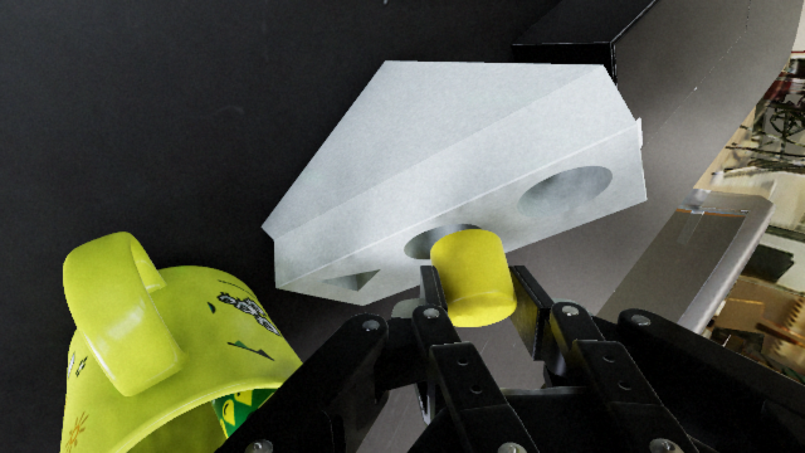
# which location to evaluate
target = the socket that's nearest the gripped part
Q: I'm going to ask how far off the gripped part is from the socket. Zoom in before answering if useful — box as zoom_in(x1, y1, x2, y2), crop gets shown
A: zoom_in(370, 210, 560, 400)
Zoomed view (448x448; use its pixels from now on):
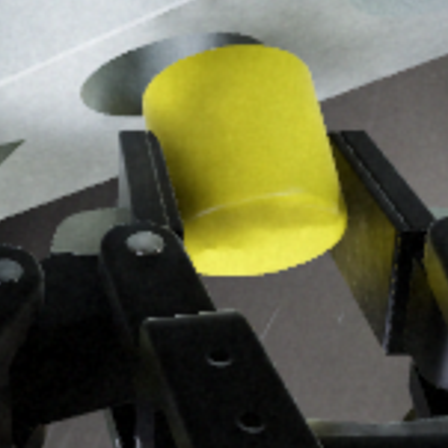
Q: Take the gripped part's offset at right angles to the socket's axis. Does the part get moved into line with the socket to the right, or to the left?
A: left
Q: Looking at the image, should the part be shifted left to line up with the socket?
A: Yes
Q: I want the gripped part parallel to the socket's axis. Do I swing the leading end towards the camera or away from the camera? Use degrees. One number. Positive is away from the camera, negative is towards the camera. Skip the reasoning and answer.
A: -11
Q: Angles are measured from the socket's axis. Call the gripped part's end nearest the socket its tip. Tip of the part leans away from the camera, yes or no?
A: Yes
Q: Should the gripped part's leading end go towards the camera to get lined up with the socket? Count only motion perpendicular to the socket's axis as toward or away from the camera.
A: yes
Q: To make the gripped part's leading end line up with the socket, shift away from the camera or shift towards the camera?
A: towards
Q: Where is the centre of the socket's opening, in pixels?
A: (174, 78)
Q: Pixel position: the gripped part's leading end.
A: (226, 94)
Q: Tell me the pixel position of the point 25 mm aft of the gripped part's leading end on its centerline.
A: (251, 217)
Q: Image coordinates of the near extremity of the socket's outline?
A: (162, 39)
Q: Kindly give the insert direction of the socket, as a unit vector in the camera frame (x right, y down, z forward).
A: [-0.17, -0.88, 0.44]
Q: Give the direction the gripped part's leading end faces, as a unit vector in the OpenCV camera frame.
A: [-0.07, -0.80, 0.60]
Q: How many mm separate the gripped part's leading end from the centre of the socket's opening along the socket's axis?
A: 4.0 mm
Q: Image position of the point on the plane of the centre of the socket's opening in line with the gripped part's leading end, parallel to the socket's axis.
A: (221, 74)
